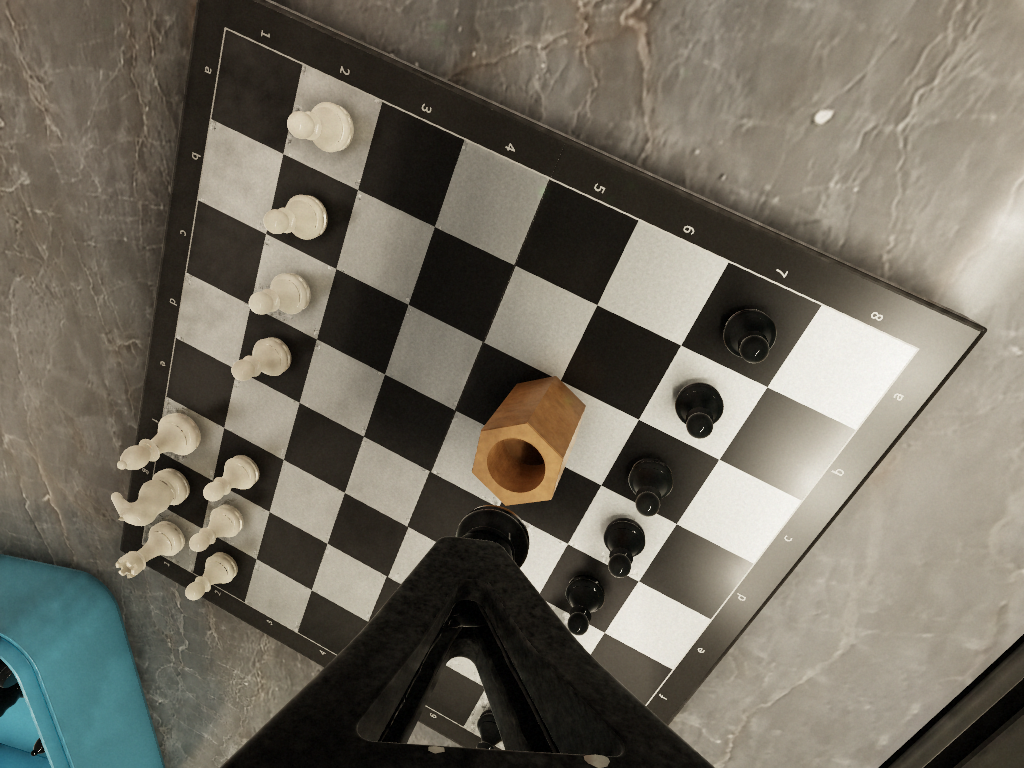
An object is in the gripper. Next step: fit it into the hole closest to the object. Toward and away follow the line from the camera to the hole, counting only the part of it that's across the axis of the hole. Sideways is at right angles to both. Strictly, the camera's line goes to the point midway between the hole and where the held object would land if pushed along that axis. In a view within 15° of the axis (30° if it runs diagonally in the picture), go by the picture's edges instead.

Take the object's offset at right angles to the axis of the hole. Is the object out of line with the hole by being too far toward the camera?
Yes

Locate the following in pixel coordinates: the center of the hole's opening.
[515, 465]

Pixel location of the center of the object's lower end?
[496, 533]

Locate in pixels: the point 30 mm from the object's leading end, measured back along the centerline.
[455, 616]

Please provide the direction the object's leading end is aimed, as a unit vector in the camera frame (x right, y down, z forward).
[0.26, -0.35, 0.90]

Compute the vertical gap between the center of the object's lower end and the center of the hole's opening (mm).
40.1 mm

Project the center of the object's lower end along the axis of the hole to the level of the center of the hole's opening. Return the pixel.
[534, 461]

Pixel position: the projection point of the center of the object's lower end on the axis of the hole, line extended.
[474, 537]

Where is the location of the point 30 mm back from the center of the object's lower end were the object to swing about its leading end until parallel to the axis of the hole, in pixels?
[454, 614]

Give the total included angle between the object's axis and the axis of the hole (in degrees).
1 degree
